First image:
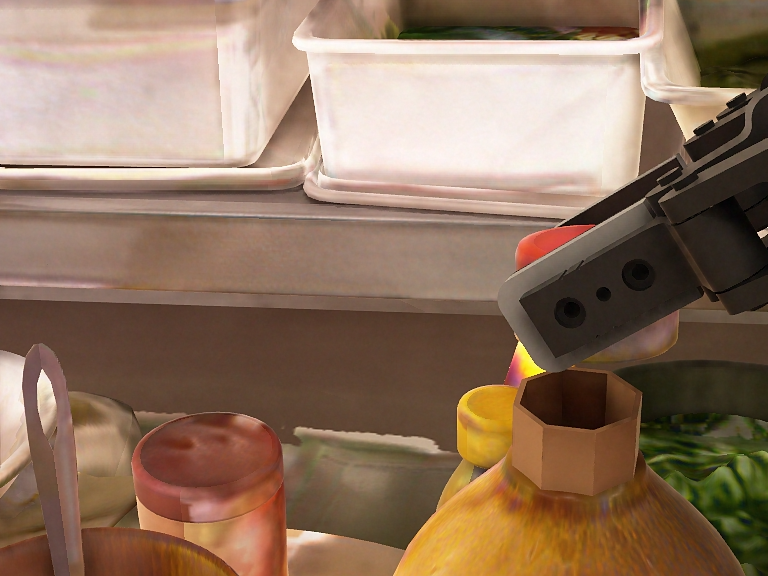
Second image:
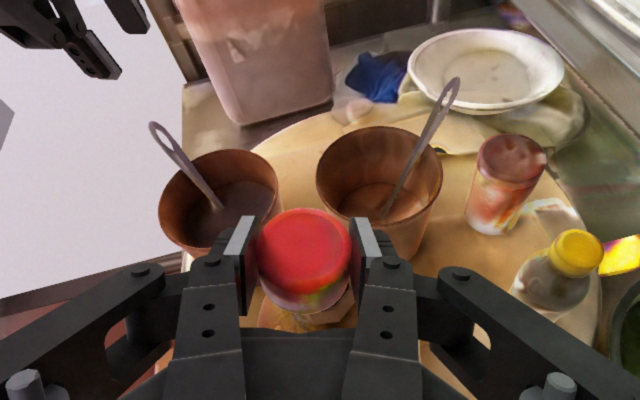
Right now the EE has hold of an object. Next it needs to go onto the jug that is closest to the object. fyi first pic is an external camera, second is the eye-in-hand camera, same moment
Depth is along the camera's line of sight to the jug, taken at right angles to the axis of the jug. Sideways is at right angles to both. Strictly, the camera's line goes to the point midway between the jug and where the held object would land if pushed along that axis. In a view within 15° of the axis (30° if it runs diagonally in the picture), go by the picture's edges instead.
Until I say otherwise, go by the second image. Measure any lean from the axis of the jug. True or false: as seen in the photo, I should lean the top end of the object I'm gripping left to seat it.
True

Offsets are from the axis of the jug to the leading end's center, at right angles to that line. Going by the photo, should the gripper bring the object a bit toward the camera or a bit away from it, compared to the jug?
A bit away from the camera, 2.5 mm.

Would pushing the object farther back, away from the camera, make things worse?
No

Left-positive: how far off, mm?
4.7 mm
